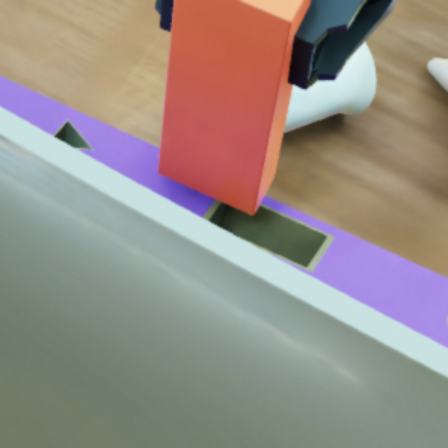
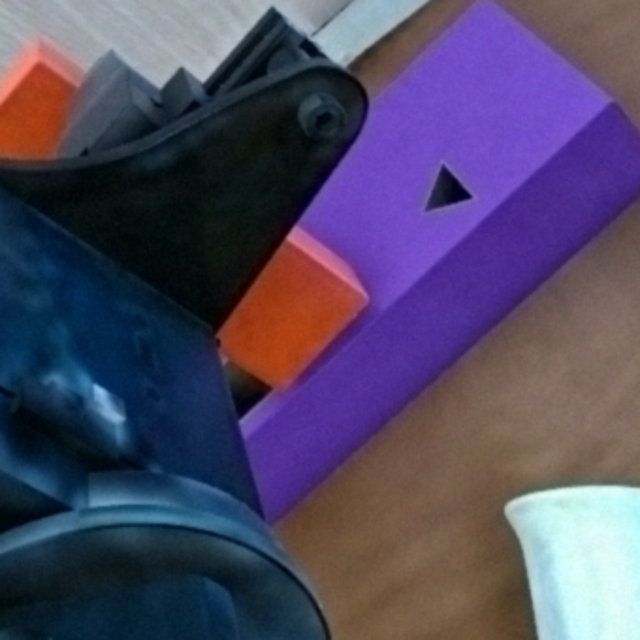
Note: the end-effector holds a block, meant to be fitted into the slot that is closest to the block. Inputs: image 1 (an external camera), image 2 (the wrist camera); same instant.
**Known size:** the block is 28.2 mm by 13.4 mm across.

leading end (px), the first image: [215, 175]
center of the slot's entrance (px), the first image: [267, 229]
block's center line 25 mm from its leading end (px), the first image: [223, 125]
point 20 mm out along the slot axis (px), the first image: [282, 173]
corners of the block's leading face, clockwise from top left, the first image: [178, 135], [274, 177], [253, 217], [156, 173]
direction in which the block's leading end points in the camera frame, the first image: [-0.03, 0.42, 0.91]
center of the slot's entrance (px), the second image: [256, 368]
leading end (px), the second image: [317, 328]
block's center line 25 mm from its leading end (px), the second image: [234, 271]
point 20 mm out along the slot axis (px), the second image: [201, 343]
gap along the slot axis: 4.1 mm
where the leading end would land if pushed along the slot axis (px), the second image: [327, 333]
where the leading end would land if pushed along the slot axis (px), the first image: [213, 186]

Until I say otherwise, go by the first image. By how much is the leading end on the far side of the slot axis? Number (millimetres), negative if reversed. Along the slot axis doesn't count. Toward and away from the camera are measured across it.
10.9

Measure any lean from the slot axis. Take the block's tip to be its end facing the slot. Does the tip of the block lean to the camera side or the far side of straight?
It leans to the far side, by 18°.

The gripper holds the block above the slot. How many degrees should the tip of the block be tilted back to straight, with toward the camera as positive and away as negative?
+18°

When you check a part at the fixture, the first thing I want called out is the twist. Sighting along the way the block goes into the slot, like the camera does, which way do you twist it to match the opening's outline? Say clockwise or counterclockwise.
clockwise

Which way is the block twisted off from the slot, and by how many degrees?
Counterclockwise, 2°

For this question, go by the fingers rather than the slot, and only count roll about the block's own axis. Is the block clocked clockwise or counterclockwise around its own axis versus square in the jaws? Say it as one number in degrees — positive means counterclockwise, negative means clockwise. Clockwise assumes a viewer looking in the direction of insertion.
-1

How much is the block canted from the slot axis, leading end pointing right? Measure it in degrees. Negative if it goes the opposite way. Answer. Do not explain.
2

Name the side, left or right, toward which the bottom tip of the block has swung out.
right
